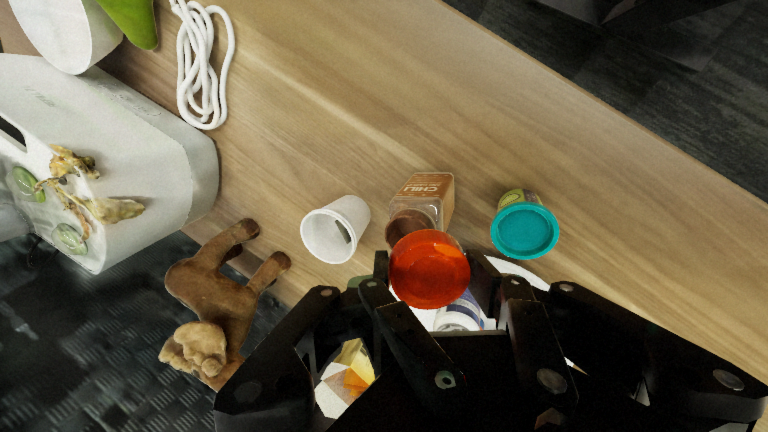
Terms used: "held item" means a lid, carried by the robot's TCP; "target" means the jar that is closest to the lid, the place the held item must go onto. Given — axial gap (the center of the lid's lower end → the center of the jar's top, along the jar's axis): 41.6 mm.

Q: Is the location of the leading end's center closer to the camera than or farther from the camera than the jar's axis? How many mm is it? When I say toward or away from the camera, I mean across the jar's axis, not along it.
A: Closer, 17 mm
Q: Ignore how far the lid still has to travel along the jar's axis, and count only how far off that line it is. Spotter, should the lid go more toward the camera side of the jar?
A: No
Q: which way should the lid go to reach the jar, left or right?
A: left
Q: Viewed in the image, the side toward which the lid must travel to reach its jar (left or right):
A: Left
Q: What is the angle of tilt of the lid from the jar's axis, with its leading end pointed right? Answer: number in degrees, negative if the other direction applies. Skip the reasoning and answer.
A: -19.3
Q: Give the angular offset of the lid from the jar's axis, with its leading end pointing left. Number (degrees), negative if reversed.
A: 19.3
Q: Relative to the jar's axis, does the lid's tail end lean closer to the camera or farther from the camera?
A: Closer
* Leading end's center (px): [426, 263]
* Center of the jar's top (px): [407, 237]
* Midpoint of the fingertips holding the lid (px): [425, 263]
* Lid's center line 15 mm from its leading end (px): [430, 278]
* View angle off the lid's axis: 33.3 degrees
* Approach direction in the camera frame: [0.33, -0.41, 0.85]
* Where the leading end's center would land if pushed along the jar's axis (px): [438, 230]
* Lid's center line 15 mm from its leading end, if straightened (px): [420, 278]
